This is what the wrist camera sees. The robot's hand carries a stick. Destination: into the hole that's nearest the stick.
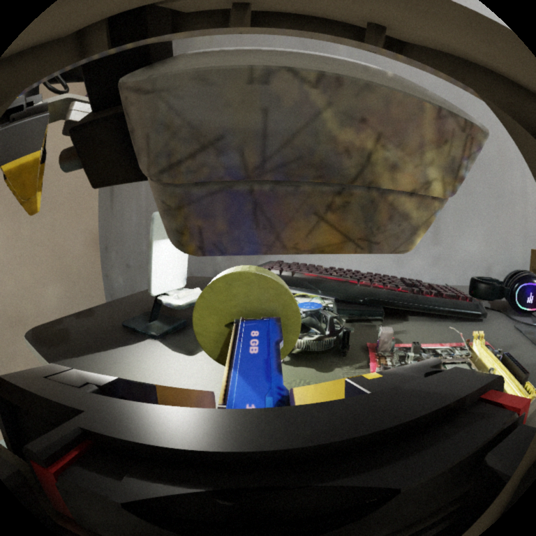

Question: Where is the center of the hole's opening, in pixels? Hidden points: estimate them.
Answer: (246, 325)

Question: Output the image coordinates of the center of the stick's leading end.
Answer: (257, 319)

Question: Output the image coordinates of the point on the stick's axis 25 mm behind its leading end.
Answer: (256, 340)

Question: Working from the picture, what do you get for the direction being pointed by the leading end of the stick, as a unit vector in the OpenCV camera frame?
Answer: [-0.01, -0.33, 0.95]

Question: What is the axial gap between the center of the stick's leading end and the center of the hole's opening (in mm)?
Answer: 6.0 mm

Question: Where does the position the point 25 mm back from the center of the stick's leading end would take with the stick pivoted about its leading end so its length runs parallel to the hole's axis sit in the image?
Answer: (257, 334)

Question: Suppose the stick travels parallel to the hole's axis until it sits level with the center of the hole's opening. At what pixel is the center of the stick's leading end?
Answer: (257, 316)

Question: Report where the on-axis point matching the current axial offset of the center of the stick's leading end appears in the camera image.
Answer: (245, 328)

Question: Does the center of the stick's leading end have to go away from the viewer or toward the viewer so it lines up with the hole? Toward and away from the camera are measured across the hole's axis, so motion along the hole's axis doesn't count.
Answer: Away

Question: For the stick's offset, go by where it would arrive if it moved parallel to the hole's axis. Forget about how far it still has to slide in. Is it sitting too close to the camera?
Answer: Yes

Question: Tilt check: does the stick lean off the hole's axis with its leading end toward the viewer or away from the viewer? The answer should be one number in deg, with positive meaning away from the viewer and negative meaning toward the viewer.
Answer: -10

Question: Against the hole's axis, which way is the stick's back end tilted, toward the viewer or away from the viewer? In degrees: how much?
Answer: Away, 10°

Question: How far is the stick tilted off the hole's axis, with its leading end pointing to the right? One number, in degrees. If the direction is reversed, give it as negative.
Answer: 1
